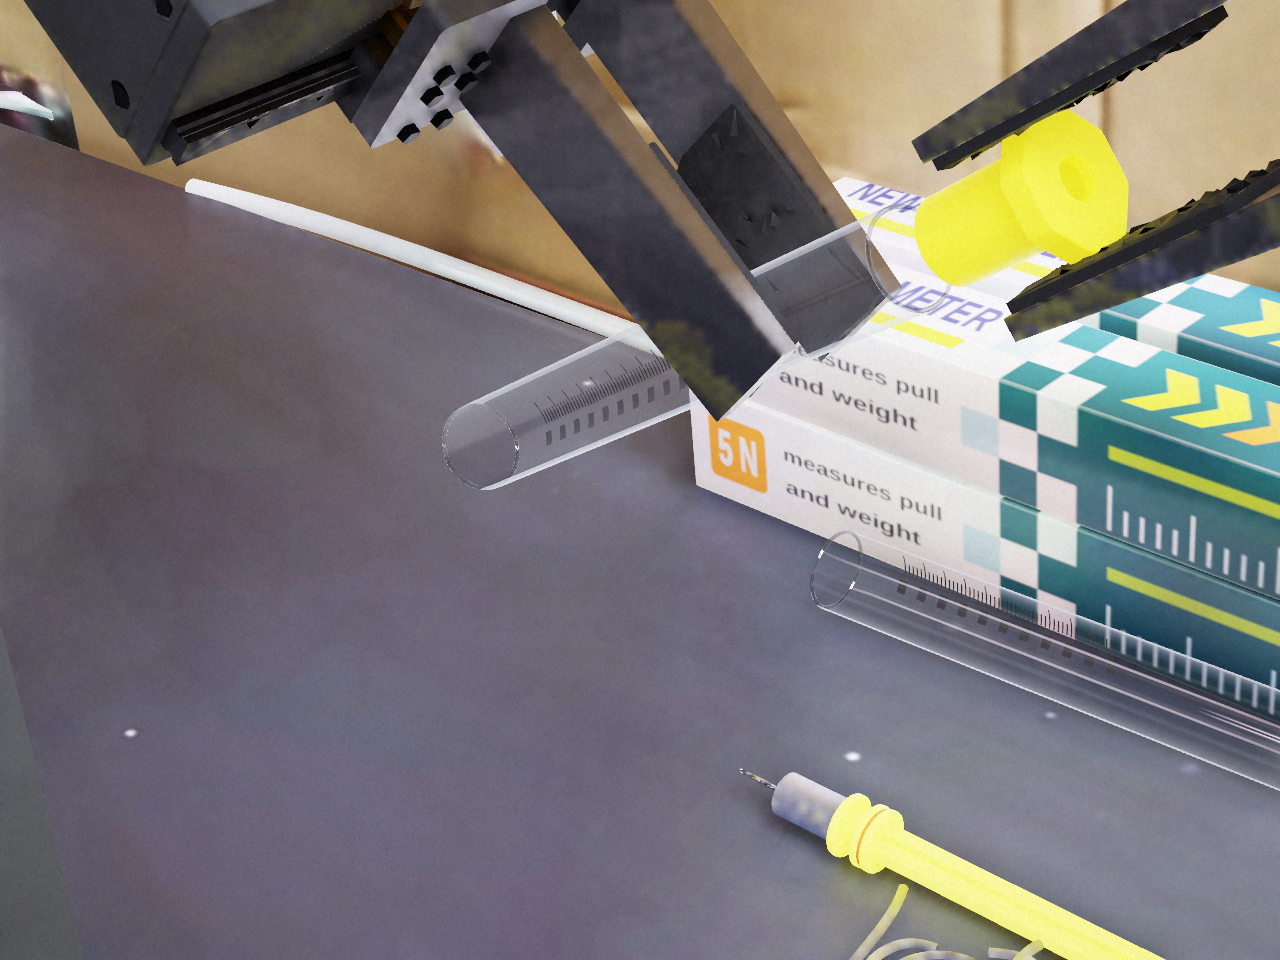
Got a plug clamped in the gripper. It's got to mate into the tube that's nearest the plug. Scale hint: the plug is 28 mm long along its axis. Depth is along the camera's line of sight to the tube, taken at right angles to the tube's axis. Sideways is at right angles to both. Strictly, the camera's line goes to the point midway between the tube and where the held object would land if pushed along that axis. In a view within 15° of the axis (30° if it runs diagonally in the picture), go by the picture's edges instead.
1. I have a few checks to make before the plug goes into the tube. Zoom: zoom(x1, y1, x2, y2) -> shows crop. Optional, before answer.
zoom(840, 130, 1140, 430)
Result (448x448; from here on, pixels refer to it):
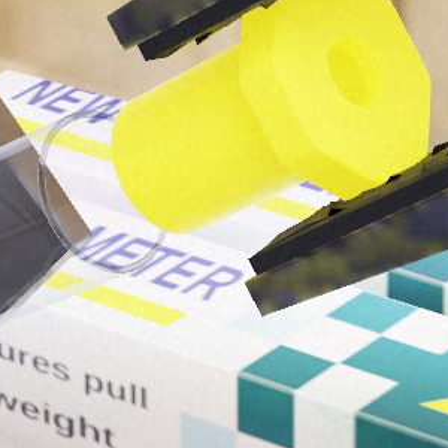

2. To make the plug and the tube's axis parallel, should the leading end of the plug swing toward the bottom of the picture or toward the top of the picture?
Up

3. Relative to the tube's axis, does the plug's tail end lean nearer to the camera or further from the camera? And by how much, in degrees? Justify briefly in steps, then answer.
Leading end at [161, 166]
20 mm back along its center line: [295, 100]
If it were straight, that would be at [286, 112]
The difference has a component of 13.7 px further from the camera
At about 6.62 px/mm, that's 13.7 / 6.62 = 2.1 mm
Its tail end leans asin(2.1 / 20) = 6° that way, so its leading end points nearer to the camera
So: 6° further

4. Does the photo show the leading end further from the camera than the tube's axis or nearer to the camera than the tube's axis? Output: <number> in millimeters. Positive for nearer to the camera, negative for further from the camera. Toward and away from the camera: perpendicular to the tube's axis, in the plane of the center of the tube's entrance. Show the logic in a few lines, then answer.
Leading end at [161, 166], tube at [106, 190]
Gap along the axis ≈ 9.3 mm
Pushed straight in, it lands at [107, 190]
Its miss has a component of 0.1 px further from the camera
Scale that way ≈ 6.54 px/mm
Offset = 0.1 / 6.54 = 0.0 mm
So: 0.0

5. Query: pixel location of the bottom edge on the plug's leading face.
[193, 233]

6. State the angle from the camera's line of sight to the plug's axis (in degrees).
51

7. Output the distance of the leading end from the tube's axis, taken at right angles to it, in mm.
0.1

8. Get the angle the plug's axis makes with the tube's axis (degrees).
6
